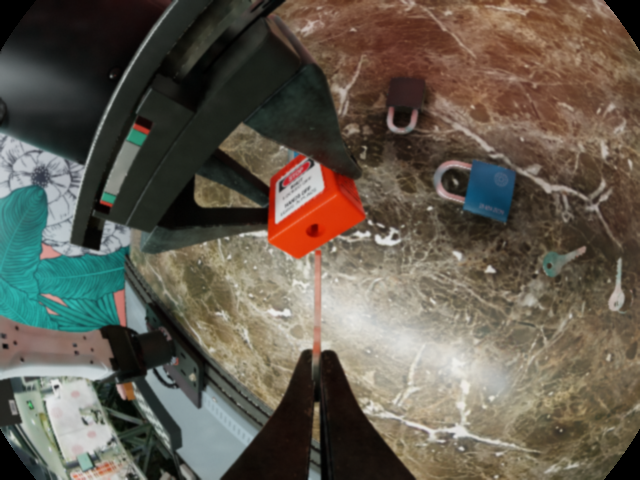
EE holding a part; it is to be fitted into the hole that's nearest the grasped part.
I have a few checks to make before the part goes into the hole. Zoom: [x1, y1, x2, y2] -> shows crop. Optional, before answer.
[250, 190, 390, 330]
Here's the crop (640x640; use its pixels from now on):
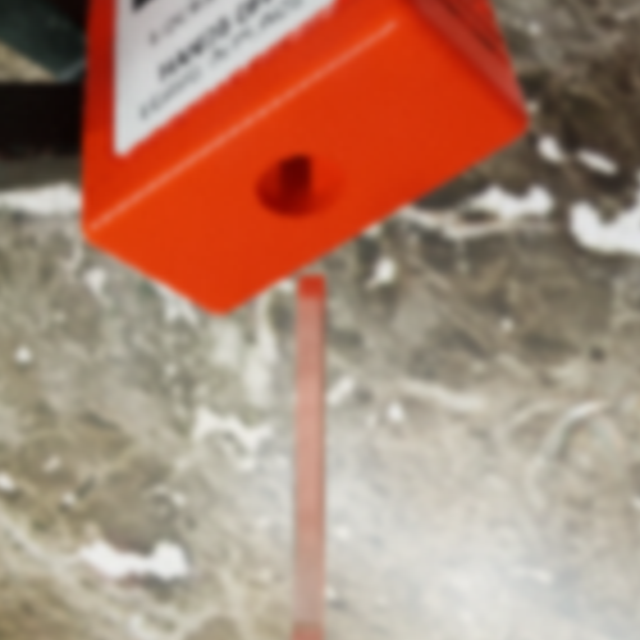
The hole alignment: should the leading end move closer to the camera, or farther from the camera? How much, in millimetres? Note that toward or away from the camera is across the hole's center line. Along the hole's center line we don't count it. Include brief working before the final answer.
Leading end at (312, 279), hole at (301, 186)
Gap along the axis ≈ 10.3 mm
Pushed straight in, it lands at (299, 189)
Its miss has a component of 2.8 px farther from the camera
Scale that way ≈ 7.37 px/mm
Offset = 2.8 / 7.37 = 0.4 mm
Answer: 0.4 mm closer
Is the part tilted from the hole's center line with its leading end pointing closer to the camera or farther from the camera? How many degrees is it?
17° closer
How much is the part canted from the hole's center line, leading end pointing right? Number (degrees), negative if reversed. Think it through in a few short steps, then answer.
Leading end at (312, 279)
30 mm back along its center line: (308, 639)
If it were straight, that would be at (358, 612)
The difference has a component of 55.9 px left
At about 13.42 px/mm, that's 55.9 / 13.42 = 4.2 mm
Its back end leans asin(4.2 / 30) = 8° that way, so its leading end points right
Answer: 8
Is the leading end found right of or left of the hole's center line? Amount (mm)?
0.2 mm left
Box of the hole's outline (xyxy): [255, 154, 347, 217]
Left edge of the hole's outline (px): (255, 193)
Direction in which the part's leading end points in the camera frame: [0.01, -0.92, 0.38]
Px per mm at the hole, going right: 11.1
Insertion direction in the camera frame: [-0.11, -0.76, 0.64]
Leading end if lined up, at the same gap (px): (313, 276)
